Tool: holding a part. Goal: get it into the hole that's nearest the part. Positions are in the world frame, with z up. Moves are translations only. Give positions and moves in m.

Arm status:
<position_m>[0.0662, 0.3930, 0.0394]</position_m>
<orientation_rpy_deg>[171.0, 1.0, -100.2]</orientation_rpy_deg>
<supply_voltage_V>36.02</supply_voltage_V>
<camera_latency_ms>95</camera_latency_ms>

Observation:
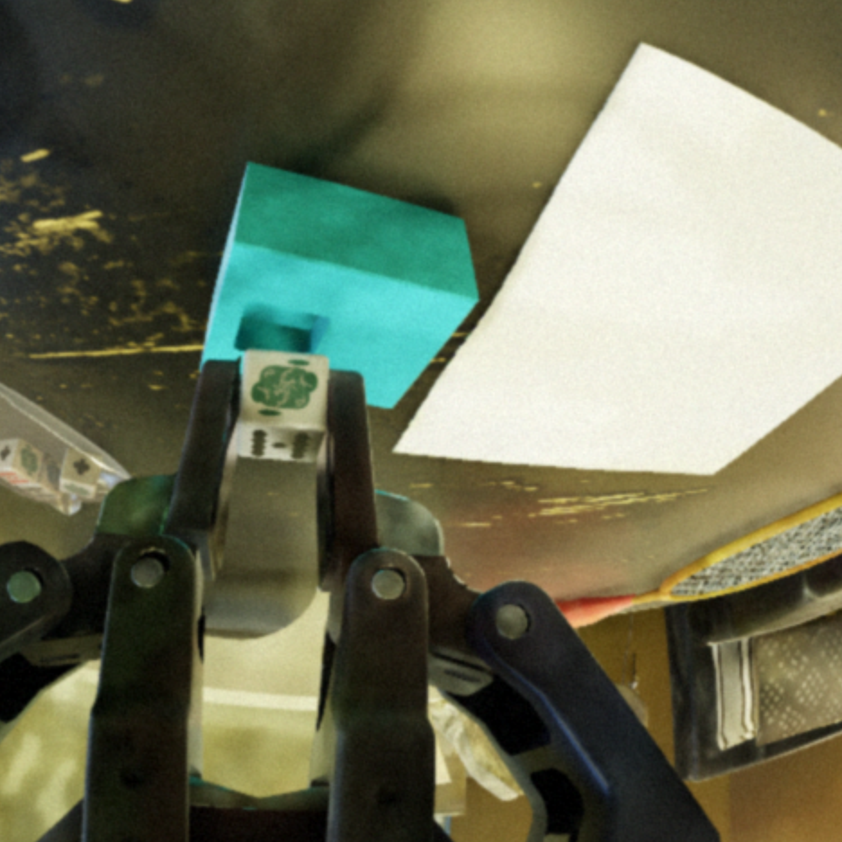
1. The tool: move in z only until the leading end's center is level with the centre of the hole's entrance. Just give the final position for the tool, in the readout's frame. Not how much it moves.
[0.0662, 0.3930, 0.0283]

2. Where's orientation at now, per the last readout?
[171.0, 1.0, -100.2]
